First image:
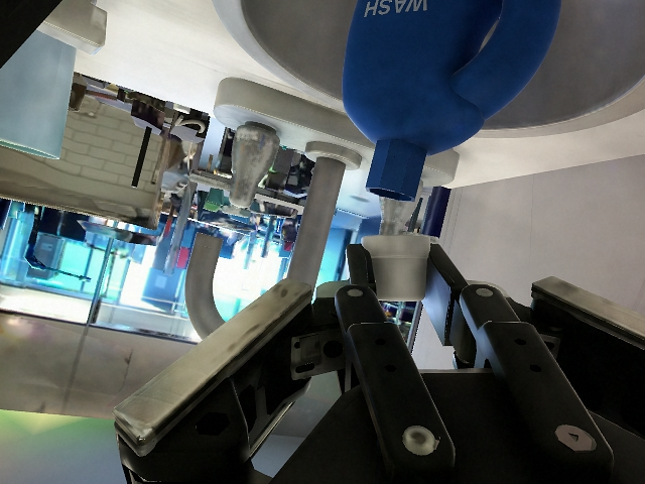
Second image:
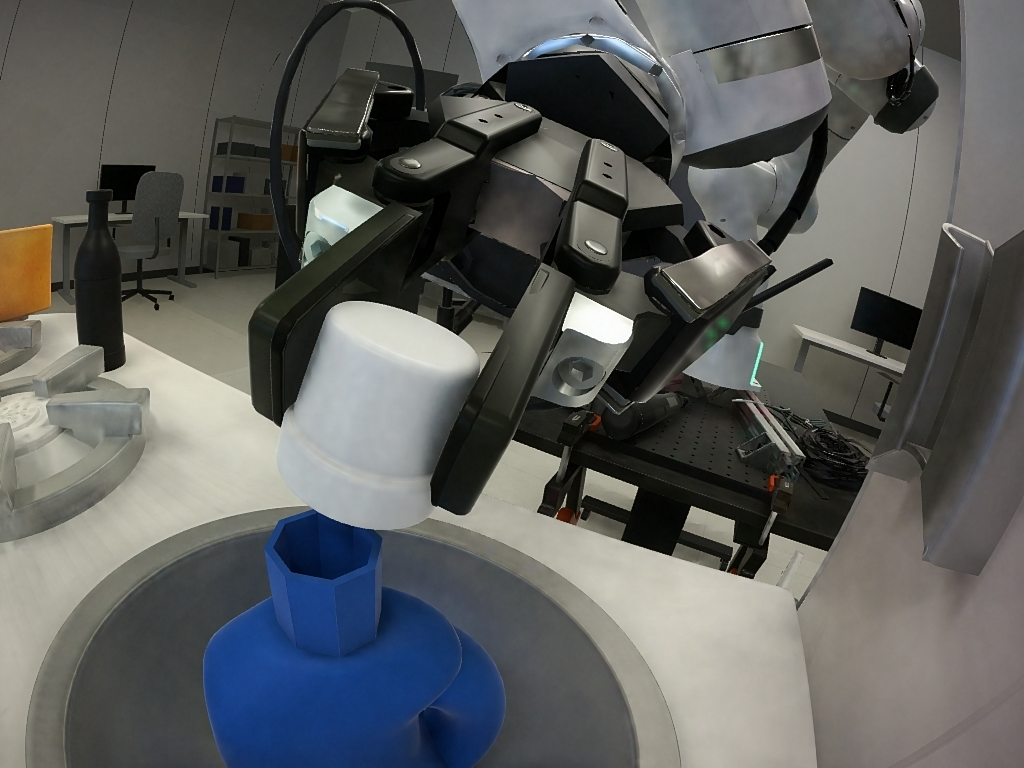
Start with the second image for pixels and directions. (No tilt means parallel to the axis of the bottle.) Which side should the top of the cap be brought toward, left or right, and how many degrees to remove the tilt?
Left, 13°
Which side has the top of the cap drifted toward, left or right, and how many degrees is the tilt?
Right, 13°
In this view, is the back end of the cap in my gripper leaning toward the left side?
No
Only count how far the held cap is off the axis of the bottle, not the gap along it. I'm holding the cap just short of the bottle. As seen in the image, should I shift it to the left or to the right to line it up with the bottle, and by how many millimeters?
To the left, 5.5 mm
